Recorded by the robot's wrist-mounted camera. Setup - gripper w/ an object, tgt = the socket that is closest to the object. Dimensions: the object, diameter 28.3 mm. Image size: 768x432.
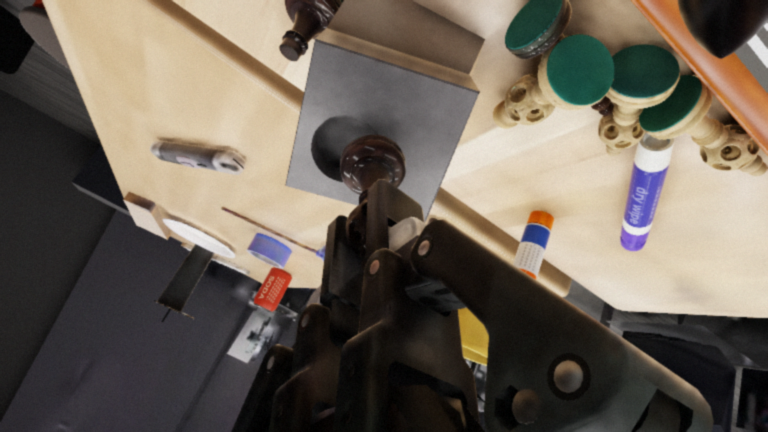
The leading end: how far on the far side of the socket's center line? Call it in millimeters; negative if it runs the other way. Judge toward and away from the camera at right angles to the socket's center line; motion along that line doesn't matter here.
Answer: -3
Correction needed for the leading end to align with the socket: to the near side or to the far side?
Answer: Far side
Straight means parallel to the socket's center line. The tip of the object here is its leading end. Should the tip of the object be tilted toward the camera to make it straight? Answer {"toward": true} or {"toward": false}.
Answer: {"toward": false}
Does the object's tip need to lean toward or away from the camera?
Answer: It needs to lean away from the camera.
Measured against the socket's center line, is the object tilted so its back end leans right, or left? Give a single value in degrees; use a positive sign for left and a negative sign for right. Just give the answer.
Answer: -5.8
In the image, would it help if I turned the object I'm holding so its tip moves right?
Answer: Yes
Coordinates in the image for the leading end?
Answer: [372, 161]
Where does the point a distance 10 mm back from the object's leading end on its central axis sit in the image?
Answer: [373, 175]
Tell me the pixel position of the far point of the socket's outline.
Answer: [340, 182]
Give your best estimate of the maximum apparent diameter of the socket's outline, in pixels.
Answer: 73
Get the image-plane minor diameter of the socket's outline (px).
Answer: 66
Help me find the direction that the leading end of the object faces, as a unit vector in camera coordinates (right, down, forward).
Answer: [-0.04, -0.65, 0.76]
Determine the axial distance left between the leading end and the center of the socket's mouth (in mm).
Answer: 13
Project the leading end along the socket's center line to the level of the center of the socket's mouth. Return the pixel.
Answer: [374, 150]
